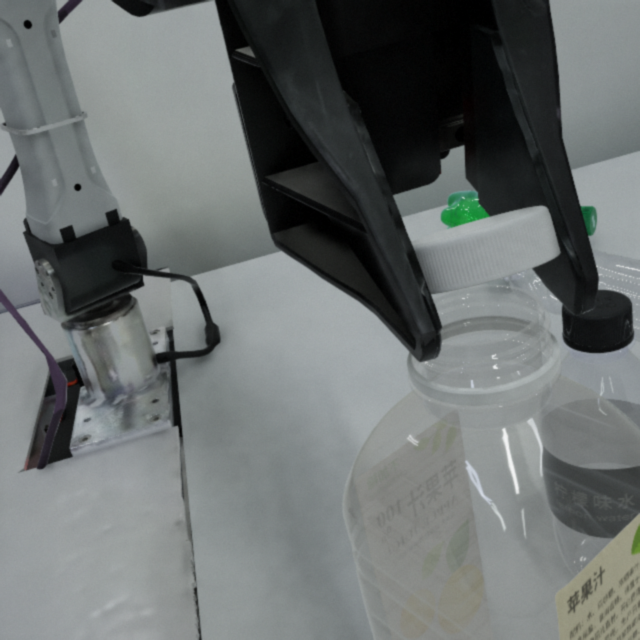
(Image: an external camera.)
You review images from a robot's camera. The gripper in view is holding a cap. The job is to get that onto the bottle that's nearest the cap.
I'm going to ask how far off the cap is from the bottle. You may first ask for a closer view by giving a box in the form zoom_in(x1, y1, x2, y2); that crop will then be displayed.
zoom_in(330, 150, 640, 460)
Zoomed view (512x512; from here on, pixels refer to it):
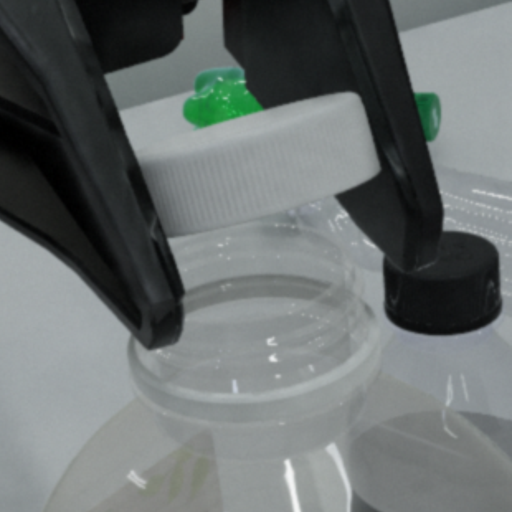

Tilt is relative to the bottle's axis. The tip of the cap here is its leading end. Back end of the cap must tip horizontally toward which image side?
Right

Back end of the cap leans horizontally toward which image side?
Left

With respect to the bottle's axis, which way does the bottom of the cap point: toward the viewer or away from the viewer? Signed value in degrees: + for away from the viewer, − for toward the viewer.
-16.7

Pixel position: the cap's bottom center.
(254, 202)

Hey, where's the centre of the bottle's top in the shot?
(240, 268)

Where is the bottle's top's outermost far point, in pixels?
(236, 223)

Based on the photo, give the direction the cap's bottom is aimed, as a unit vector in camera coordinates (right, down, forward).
[0.29, 0.95, 0.13]

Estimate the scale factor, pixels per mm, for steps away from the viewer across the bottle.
2.8

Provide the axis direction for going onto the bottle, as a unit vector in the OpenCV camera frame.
[0.21, 0.88, 0.43]

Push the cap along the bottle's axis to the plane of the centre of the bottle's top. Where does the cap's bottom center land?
(261, 262)

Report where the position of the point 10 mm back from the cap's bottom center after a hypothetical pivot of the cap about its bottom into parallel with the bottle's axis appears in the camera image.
(246, 143)
